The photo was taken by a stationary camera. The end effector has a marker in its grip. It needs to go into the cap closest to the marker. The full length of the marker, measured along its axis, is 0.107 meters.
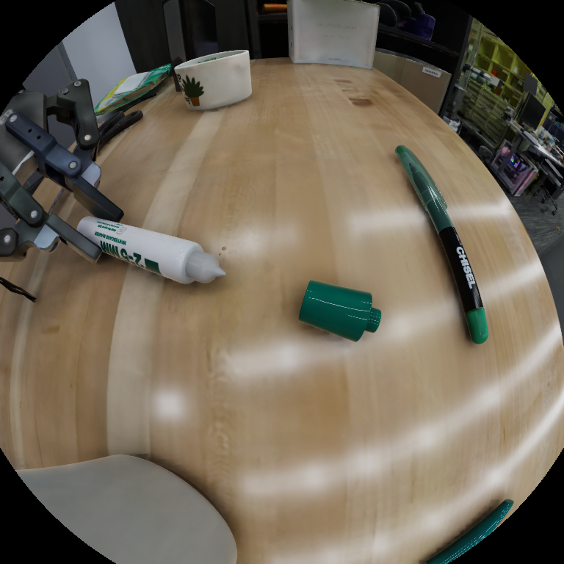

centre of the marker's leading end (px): (225, 274)
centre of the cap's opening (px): (304, 300)
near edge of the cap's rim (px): (303, 299)
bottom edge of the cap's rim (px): (298, 318)
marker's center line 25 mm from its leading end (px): (175, 258)
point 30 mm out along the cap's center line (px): (228, 276)
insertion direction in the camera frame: [0.94, 0.28, -0.17]
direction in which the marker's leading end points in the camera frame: [0.95, 0.28, -0.17]
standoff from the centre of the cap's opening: 31.0 mm
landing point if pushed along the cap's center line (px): (304, 298)

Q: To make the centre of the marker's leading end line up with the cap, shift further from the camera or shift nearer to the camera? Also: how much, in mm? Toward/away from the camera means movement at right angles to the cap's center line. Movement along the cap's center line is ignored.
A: Unclear from this view: somewhere between 5.0 mm nearer and 21.0 mm further. A closer look or another angle would help.

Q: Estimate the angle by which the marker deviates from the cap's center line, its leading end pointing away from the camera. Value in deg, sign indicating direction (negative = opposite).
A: 0
